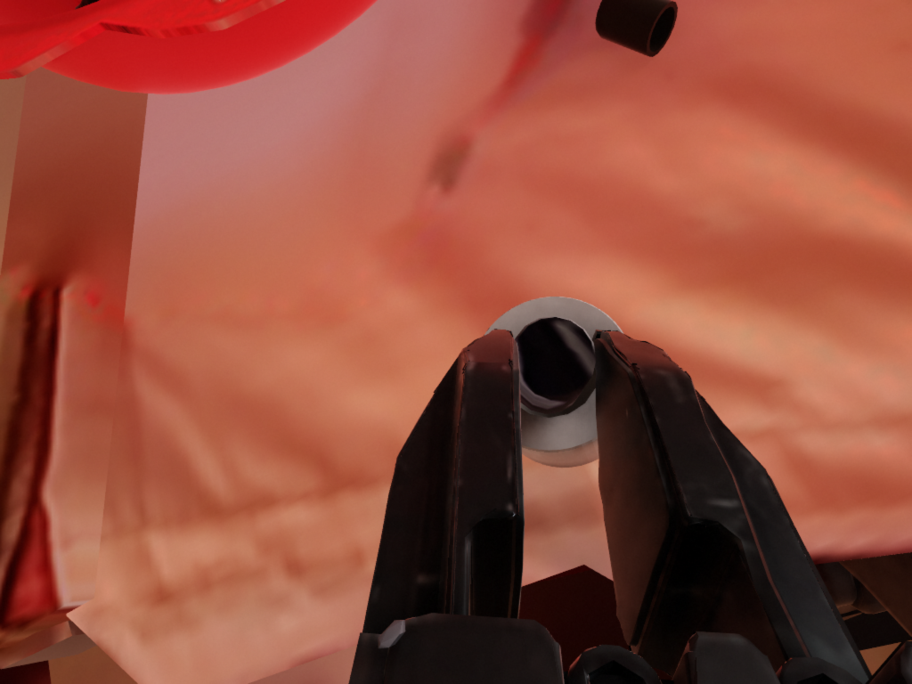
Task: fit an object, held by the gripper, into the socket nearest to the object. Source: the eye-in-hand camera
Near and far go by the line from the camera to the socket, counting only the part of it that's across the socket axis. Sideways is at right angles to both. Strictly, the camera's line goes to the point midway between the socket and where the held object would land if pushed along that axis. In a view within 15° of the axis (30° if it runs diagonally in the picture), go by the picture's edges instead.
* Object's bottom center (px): (546, 378)
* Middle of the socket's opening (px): (549, 370)
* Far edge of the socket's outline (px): (530, 329)
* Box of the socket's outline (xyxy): [501, 324, 599, 417]
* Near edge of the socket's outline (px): (569, 413)
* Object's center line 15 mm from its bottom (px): (552, 358)
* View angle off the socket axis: 18°
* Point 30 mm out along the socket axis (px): (526, 318)
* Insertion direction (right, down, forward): [0.28, 0.33, 0.90]
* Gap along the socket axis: 6 mm
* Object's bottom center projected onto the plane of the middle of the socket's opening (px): (550, 385)
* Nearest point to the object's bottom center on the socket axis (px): (546, 362)
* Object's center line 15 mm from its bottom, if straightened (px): (535, 355)

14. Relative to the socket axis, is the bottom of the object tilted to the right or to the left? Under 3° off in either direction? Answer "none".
Left

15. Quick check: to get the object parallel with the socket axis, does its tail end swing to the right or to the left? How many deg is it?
9° left

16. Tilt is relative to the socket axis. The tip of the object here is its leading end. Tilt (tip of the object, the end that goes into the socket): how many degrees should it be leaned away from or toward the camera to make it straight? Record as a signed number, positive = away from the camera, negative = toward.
-7°

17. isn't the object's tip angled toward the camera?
no

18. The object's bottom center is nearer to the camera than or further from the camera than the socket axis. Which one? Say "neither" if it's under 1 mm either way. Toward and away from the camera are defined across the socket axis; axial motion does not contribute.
Nearer

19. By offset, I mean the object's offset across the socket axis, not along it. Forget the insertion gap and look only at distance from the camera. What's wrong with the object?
Too close to the camera.
